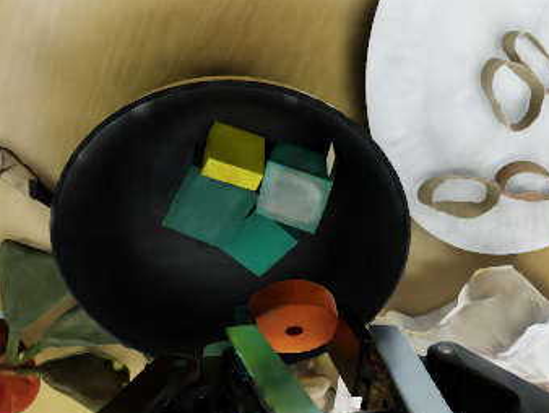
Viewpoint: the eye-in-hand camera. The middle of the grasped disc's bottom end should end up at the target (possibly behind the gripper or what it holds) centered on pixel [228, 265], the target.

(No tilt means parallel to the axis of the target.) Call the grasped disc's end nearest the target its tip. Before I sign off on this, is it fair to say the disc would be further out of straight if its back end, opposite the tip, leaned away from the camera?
Yes
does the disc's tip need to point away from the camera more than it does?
yes
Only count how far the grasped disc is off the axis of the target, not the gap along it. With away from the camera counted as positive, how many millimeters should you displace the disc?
2.2 mm
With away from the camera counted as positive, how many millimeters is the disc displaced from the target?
-2.2 mm
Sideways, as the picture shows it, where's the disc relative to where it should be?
Too far right
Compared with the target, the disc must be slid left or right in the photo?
Left
